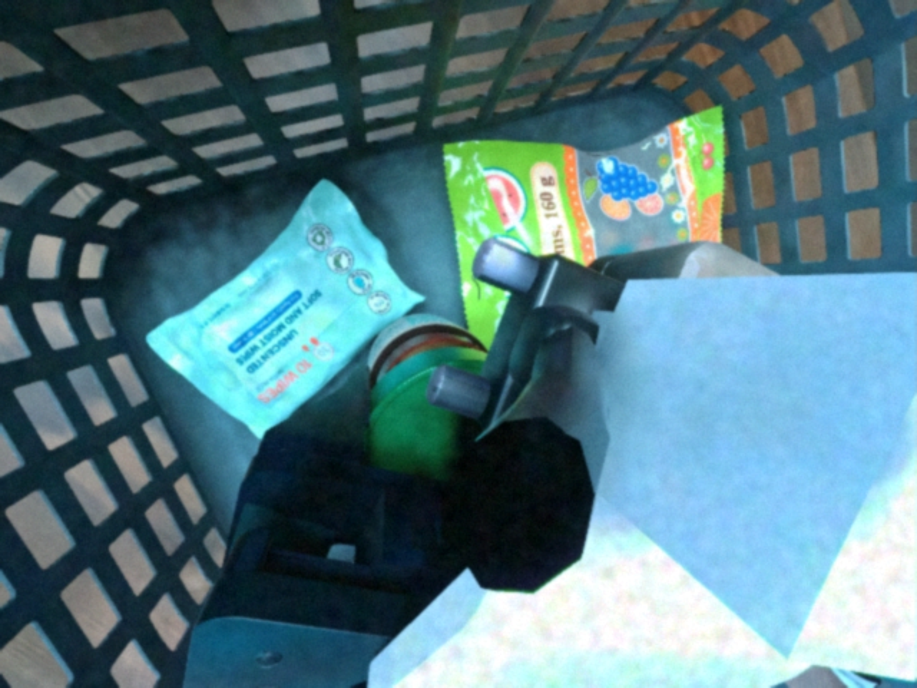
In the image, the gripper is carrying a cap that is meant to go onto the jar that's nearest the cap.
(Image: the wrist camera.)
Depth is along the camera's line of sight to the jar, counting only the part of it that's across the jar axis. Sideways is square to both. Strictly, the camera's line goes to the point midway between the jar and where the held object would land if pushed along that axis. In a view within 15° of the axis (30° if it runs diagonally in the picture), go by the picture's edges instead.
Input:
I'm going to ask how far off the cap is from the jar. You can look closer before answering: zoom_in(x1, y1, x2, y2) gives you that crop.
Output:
zoom_in(300, 260, 600, 560)
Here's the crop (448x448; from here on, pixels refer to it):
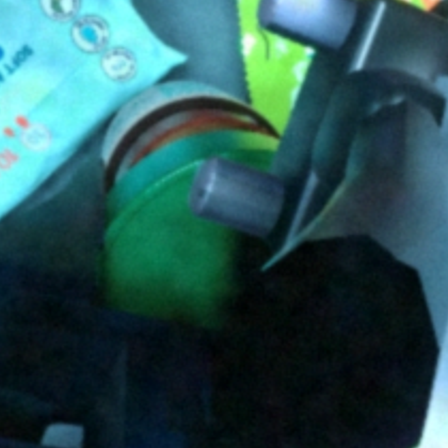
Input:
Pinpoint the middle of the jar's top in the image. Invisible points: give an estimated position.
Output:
[214, 214]
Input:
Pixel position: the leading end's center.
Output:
[224, 268]
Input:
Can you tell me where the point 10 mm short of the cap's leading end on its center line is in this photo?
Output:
[234, 286]
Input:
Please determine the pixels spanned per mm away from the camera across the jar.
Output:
3.1
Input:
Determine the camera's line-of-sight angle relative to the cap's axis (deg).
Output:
26°
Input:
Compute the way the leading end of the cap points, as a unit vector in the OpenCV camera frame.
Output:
[-0.23, -0.16, 0.96]
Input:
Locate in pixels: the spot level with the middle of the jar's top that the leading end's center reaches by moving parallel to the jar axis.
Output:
[200, 220]
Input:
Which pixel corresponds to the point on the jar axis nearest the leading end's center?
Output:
[241, 260]
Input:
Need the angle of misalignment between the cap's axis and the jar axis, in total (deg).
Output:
1°
